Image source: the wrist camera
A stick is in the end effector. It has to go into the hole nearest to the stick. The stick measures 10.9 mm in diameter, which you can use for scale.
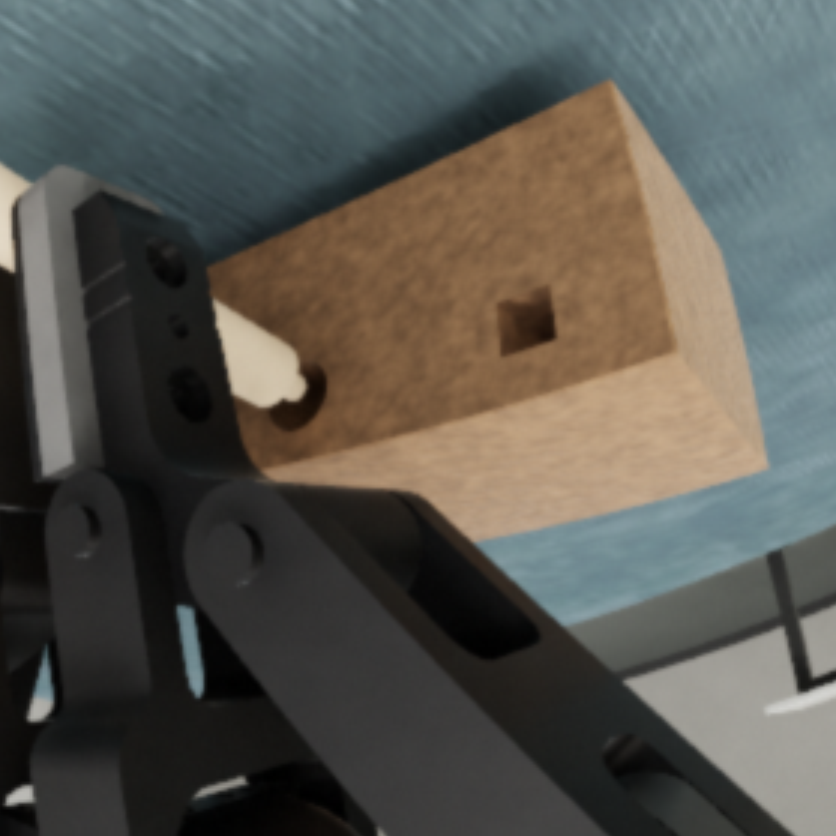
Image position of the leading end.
(297, 390)

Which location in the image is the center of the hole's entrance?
(297, 395)

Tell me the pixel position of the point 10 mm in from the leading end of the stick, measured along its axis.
(258, 367)

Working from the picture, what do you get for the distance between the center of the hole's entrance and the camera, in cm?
14.5 cm

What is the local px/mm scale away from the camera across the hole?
4.1

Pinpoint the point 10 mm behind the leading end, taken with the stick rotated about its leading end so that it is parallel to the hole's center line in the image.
(257, 368)

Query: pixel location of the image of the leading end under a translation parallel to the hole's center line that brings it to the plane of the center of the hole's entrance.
(304, 393)

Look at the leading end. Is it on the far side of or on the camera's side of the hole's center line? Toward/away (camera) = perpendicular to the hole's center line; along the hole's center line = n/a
Camera's side
